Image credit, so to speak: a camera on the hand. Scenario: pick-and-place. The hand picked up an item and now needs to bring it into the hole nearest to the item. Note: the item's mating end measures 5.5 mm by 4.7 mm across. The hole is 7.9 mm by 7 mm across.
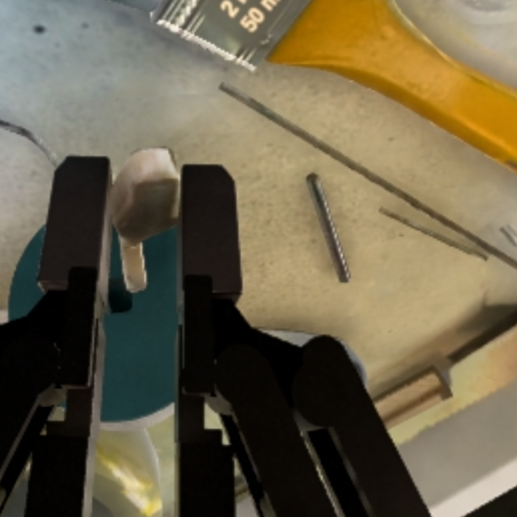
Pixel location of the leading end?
(135, 279)
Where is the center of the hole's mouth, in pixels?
(116, 295)
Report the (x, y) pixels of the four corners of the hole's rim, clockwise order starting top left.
(100, 279), (129, 276), (133, 310), (102, 314)
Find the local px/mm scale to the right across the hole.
4.2
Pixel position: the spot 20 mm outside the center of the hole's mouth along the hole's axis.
(111, 272)
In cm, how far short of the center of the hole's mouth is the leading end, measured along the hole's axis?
Hard to tell when looking along the axis: probably 0.00 to 0.60 cm. A look from the side would settle it.
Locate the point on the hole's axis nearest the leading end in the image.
(115, 291)
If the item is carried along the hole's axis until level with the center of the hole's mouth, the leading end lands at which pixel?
(135, 283)
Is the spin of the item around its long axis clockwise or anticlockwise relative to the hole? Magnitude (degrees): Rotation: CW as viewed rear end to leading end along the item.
anticlockwise, 6°
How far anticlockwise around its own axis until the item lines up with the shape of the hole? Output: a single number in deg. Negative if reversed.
-6
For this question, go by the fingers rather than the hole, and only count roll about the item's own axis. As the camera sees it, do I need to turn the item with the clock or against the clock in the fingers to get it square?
with
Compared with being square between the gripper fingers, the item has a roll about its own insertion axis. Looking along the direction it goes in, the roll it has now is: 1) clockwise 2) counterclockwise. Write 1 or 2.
2
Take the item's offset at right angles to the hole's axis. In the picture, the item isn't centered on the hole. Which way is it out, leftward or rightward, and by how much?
Rightward, 4.5 mm
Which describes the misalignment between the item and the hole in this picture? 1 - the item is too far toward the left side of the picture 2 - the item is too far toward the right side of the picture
2
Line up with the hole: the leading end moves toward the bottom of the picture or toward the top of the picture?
down
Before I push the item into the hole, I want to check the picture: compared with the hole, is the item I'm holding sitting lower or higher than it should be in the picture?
higher
